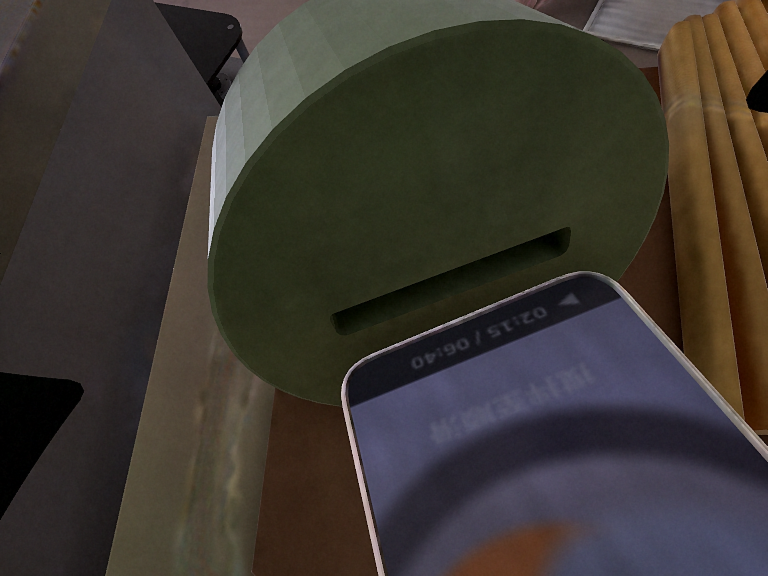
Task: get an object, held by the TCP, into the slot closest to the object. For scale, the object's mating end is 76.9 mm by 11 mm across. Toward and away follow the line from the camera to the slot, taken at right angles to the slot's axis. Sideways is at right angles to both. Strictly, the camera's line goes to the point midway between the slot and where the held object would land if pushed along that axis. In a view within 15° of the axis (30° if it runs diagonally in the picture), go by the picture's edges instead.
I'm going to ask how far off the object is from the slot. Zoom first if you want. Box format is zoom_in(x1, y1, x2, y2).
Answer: zoom_in(170, 136, 610, 576)
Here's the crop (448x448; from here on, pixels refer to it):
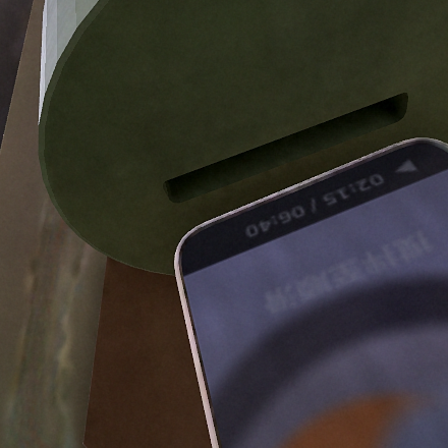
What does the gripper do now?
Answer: Twist the object 5° clockwise, as seen from its tail end. Shift the object 2.1 mm right and 2.4 mm away from the camera. Then slide it straight in.
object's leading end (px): x=301, y=190
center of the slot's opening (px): x=287, y=149
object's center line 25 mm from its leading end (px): x=342, y=272
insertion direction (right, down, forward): [-0.26, -0.68, 0.68]
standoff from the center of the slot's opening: 16.9 mm
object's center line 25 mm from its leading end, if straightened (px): x=344, y=270
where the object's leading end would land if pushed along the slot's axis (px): x=278, y=148
